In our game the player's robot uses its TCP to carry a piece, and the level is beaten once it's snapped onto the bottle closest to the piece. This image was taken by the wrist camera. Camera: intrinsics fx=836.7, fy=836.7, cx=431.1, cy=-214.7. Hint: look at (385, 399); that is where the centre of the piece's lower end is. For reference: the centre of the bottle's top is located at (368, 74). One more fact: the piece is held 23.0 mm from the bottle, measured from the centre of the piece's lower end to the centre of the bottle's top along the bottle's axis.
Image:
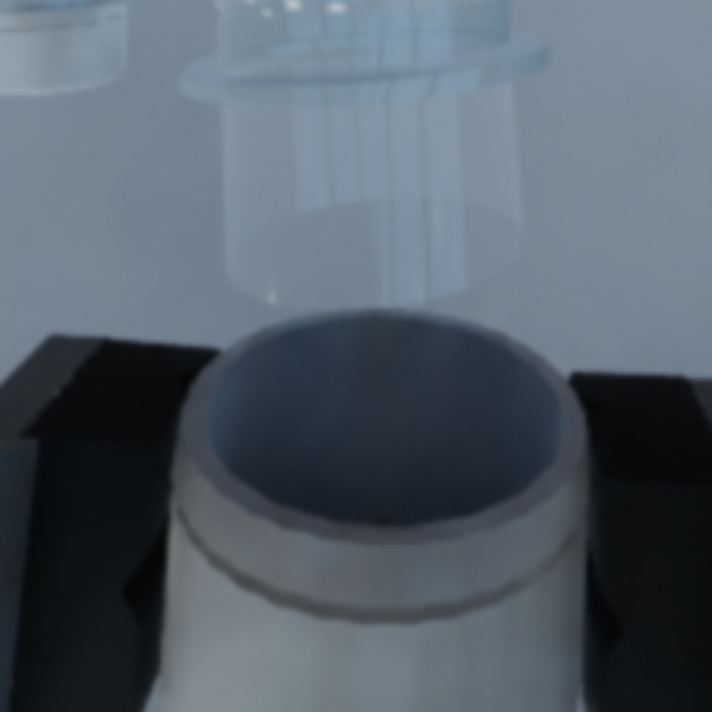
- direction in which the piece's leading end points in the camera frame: [0.05, -0.99, 0.16]
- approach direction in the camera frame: [-0.07, -0.98, 0.17]
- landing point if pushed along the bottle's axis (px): (369, 89)
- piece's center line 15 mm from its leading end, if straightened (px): (397, 622)
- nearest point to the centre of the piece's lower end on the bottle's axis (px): (382, 350)
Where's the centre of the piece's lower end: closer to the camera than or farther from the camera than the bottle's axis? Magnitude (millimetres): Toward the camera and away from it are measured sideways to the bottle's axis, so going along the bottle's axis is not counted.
closer, 7.9 mm
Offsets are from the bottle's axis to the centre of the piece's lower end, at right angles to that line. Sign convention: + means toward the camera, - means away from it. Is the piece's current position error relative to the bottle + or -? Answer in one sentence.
The error is +.
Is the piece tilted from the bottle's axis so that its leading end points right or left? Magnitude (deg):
right, 6.6°
